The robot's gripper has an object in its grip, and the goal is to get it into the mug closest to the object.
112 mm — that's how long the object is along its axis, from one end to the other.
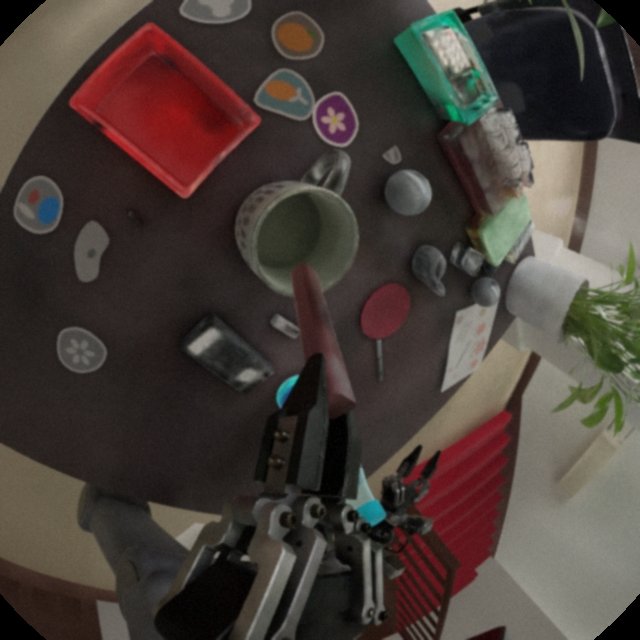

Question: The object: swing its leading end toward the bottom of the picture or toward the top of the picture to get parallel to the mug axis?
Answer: Down
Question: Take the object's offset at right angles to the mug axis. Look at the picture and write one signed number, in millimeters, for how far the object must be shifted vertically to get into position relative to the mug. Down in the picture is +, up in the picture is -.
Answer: -12 mm
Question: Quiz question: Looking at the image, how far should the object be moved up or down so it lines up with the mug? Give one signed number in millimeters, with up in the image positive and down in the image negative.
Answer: +12 mm
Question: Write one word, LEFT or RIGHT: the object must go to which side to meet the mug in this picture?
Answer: RIGHT
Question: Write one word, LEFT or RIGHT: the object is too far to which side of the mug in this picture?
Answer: LEFT
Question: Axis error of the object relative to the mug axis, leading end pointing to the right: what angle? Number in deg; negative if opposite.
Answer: 14
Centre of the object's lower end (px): (303, 274)
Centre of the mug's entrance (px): (308, 244)
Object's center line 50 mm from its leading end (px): (313, 316)
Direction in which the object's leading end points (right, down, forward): [-0.16, -0.61, 0.77]
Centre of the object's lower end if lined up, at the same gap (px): (326, 255)
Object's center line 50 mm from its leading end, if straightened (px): (335, 302)
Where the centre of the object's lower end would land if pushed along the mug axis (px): (289, 260)
